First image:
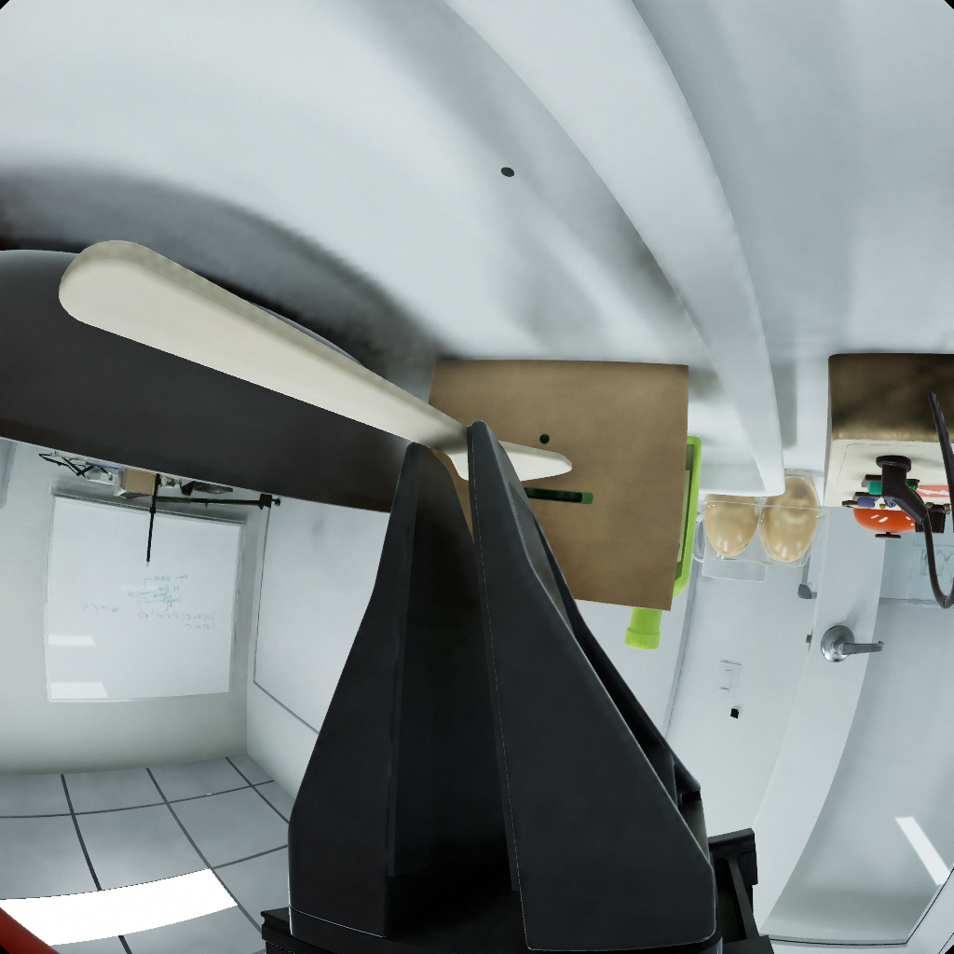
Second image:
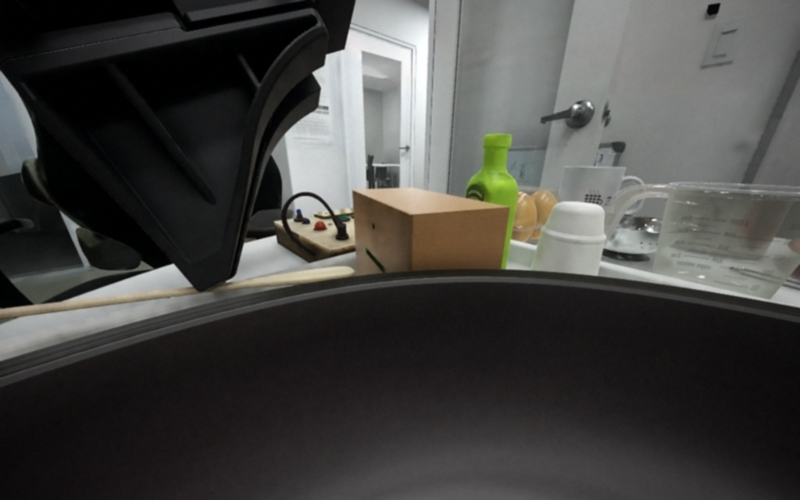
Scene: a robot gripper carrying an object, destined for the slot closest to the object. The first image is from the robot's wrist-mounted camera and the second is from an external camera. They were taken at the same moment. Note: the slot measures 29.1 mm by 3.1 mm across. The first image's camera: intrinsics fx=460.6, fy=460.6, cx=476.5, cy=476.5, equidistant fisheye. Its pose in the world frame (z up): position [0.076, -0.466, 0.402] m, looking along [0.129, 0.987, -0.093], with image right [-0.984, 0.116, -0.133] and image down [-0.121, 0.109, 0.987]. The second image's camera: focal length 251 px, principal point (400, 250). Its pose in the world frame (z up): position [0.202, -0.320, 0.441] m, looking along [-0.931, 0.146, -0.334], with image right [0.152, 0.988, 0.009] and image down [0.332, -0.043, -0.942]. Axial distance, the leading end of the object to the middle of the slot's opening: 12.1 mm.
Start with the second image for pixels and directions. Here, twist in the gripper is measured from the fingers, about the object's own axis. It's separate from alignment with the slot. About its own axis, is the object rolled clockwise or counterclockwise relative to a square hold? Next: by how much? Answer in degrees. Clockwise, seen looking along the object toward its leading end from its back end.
clockwise, 7.2°

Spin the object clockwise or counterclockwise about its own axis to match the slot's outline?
clockwise

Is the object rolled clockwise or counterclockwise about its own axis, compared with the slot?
counterclockwise

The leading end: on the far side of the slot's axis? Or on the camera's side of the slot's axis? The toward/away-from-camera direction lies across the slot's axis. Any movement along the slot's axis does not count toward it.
far side

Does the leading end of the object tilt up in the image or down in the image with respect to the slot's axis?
down

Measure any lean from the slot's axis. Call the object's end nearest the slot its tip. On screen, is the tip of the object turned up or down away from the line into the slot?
down

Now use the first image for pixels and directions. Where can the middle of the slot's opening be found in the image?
(538, 493)

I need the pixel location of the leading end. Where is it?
(530, 476)

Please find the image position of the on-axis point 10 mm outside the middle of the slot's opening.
(531, 490)

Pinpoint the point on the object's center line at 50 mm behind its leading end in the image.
(473, 449)

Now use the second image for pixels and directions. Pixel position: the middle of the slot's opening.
(374, 259)

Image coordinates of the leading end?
(352, 270)

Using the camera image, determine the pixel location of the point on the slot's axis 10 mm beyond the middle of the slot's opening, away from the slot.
(356, 262)

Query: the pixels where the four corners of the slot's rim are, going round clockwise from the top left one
(367, 249), (383, 266), (383, 272), (367, 253)

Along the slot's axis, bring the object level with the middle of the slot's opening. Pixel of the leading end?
(374, 267)

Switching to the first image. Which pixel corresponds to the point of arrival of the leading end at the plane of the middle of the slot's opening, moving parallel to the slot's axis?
(539, 481)
